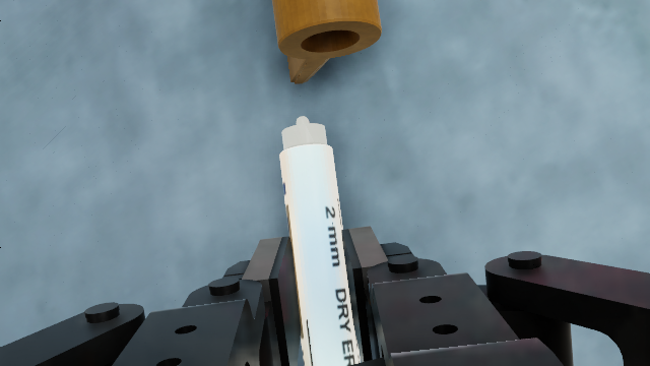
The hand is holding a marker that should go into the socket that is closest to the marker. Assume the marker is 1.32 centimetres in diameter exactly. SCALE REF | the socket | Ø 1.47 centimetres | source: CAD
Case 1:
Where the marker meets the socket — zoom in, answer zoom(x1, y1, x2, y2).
zoom(170, 0, 510, 340)
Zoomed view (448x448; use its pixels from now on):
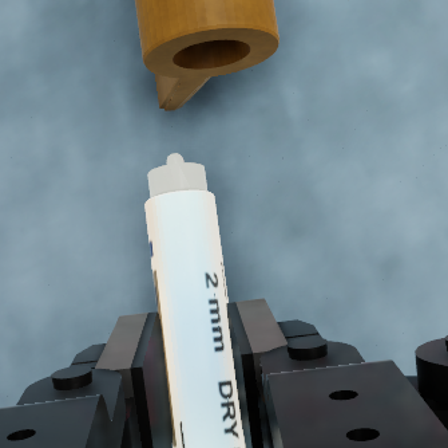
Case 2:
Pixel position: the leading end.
[174, 153]
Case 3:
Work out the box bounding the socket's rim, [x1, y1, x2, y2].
[172, 39, 250, 69]
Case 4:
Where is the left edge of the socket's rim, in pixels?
[172, 60]
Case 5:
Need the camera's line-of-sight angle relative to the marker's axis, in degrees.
73
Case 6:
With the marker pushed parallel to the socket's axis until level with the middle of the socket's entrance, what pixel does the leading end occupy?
[162, 70]
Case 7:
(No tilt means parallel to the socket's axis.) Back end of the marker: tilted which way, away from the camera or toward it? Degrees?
Toward the camera, 4°
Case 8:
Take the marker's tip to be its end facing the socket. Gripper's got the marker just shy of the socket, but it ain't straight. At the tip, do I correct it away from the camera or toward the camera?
Toward
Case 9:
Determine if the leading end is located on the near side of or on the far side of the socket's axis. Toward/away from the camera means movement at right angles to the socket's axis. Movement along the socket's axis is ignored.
far side
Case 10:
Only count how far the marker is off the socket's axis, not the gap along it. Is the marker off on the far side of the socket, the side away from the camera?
Yes
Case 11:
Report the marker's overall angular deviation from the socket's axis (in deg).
4
